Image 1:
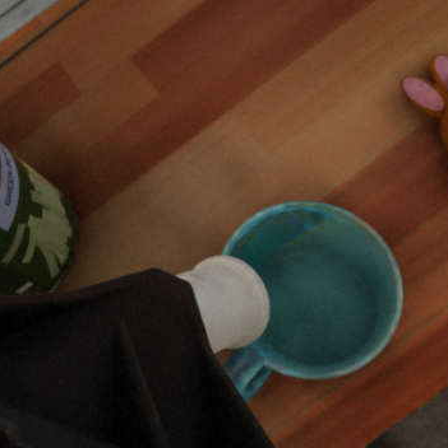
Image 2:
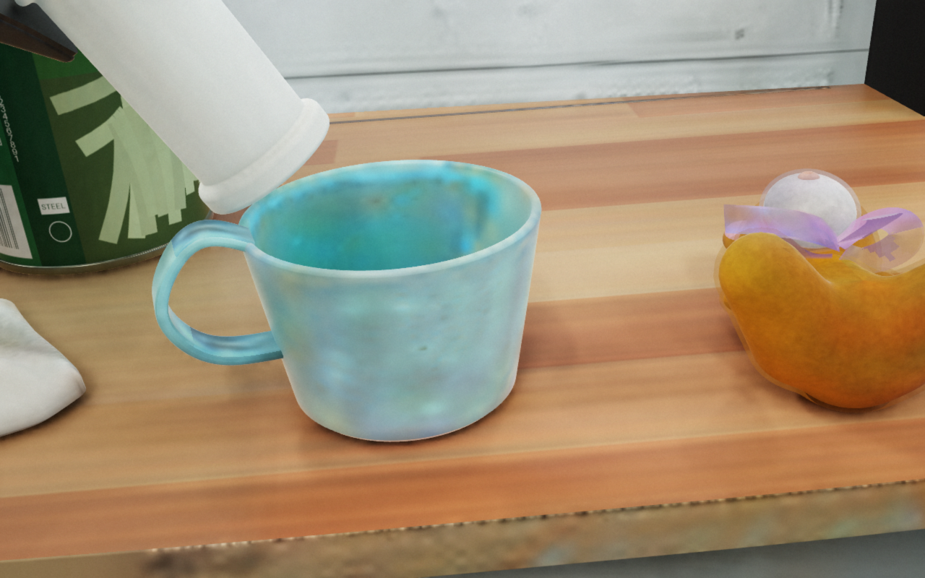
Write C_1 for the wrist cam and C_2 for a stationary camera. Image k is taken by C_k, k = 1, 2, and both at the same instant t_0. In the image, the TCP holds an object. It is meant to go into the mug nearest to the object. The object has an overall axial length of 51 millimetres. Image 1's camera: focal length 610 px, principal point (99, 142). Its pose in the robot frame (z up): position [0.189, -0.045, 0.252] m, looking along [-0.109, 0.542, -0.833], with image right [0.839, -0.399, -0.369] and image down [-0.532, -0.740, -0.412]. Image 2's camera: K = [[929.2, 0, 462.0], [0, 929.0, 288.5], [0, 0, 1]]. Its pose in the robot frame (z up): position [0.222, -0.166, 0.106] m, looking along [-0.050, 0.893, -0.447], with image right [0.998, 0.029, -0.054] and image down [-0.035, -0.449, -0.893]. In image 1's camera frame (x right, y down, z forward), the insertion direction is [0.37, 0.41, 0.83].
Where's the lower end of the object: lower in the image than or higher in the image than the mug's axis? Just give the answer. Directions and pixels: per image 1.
lower
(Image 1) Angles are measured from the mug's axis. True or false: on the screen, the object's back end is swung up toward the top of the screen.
False
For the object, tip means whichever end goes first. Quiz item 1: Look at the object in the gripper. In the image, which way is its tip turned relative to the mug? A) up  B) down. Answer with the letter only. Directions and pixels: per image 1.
A
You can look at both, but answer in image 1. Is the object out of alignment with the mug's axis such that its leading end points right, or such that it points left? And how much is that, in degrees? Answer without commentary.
right, 22.7°
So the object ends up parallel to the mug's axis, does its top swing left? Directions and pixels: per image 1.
no
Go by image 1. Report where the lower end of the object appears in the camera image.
(229, 299)
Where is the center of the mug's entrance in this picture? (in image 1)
(303, 284)
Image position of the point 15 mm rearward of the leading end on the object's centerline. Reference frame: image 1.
(204, 309)
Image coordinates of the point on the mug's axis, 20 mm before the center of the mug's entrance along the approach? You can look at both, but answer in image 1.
(297, 269)
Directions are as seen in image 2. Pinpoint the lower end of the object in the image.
(272, 165)
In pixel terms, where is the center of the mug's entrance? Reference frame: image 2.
(390, 208)
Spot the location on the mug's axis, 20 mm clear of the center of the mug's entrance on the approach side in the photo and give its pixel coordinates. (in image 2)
(380, 107)
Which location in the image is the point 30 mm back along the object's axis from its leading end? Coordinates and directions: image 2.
(166, 41)
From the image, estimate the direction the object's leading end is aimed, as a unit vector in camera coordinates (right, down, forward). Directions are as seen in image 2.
[0.54, 0.69, 0.48]
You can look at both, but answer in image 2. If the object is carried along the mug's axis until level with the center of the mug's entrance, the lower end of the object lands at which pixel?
(277, 202)
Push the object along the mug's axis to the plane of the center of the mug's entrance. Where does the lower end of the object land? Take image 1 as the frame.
(233, 304)
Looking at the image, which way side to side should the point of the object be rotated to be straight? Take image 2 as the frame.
Left
